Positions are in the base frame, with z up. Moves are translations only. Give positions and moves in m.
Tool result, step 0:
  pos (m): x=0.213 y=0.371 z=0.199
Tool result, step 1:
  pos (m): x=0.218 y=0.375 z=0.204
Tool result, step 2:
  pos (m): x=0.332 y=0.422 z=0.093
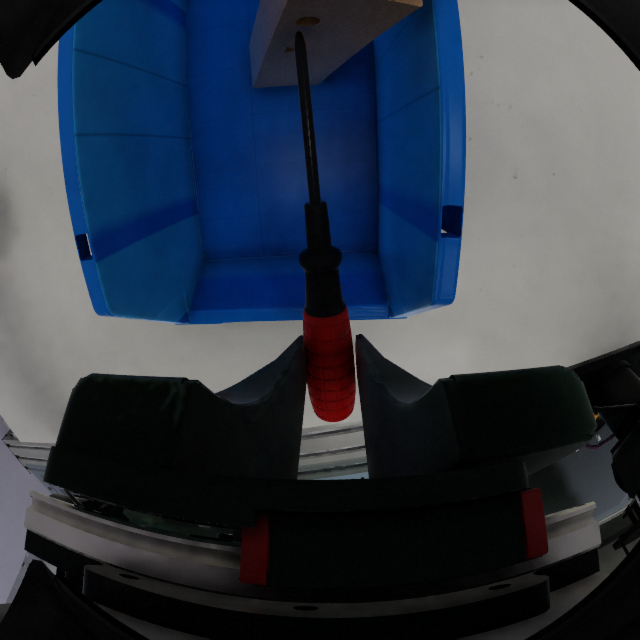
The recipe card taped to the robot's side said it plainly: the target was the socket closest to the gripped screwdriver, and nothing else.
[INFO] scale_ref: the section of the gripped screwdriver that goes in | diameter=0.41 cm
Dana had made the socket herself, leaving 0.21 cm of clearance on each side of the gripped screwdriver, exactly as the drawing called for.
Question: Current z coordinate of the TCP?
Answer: 0.093
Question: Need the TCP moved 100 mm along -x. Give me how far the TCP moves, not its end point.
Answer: x=-0.100 y=0.000 z=0.000
